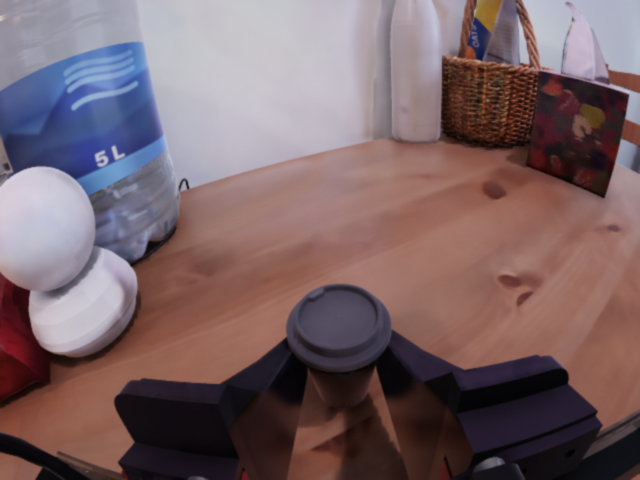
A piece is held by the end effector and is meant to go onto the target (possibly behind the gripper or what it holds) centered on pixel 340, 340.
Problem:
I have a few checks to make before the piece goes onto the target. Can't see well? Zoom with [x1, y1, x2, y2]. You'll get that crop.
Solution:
[220, 250, 410, 440]
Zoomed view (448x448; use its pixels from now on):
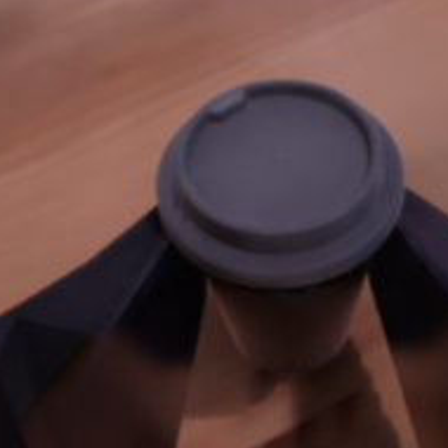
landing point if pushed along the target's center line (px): [283, 229]
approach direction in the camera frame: [0.09, 0.82, 0.57]
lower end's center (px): [280, 184]
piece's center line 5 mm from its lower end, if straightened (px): [278, 162]

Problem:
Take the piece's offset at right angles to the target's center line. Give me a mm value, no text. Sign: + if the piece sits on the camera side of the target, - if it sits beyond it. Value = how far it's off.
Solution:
3.1

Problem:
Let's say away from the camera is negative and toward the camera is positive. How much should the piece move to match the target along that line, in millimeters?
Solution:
-3.1 mm
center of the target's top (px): [284, 214]
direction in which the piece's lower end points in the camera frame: [0.08, 0.81, 0.58]
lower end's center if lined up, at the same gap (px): [280, 168]
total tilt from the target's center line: 0.8 deg
